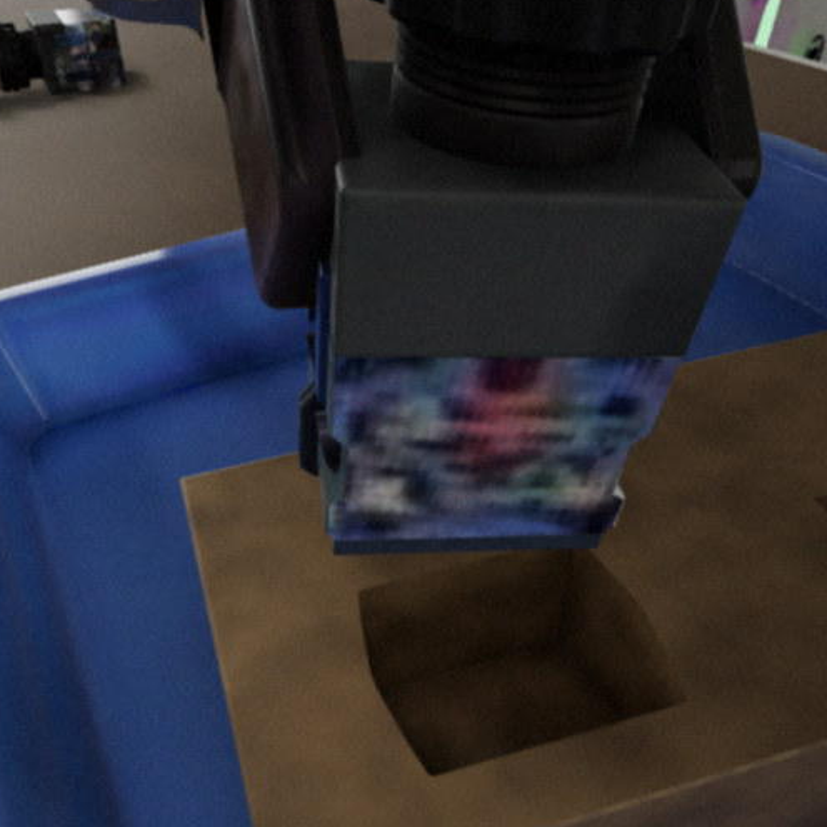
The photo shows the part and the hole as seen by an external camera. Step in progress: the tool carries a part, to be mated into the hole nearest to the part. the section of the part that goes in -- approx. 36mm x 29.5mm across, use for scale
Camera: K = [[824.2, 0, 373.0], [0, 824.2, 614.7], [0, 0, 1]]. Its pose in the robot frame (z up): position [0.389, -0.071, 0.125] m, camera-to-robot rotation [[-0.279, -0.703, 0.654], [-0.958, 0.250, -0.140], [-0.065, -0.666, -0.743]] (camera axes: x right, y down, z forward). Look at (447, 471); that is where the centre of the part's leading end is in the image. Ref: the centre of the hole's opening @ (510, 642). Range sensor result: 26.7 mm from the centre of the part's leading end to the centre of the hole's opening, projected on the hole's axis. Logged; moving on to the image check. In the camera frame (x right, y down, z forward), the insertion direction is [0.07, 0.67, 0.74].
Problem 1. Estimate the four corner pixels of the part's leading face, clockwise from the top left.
(298, 403), (555, 402), (617, 548), (311, 557)
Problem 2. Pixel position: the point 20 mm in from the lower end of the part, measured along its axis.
(474, 319)
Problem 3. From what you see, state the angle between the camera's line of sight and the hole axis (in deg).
40
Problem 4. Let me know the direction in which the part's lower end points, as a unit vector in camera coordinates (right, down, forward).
[-0.07, 0.65, 0.76]
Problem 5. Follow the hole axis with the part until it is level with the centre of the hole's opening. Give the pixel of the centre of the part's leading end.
(447, 617)
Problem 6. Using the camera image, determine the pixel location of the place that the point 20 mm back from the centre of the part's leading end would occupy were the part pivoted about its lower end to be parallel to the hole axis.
(447, 317)
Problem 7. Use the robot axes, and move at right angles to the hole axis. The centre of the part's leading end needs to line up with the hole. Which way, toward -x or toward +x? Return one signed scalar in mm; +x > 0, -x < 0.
-7.5
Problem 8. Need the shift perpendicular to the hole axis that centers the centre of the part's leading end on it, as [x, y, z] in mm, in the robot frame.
[-7.5, -6.8, 0.0]
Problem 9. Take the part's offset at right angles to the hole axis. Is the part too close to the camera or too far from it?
Too far
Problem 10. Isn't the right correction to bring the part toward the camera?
Yes
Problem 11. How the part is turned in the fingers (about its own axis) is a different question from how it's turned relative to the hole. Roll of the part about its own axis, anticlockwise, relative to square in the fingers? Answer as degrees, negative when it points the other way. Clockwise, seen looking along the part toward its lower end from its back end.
-10
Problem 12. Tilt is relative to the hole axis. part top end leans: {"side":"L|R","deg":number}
{"side":"R","deg":8}
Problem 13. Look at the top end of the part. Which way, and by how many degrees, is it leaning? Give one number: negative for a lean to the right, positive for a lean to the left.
-8°
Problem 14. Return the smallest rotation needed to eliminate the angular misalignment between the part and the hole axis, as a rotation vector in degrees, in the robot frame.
[-7, 3, 0]
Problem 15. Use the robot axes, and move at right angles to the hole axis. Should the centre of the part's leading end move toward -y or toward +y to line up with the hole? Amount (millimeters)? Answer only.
6.8 mm -y
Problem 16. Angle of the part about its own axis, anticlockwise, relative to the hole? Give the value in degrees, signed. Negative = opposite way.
-10
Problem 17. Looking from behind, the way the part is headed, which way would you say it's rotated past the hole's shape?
Clockwise.
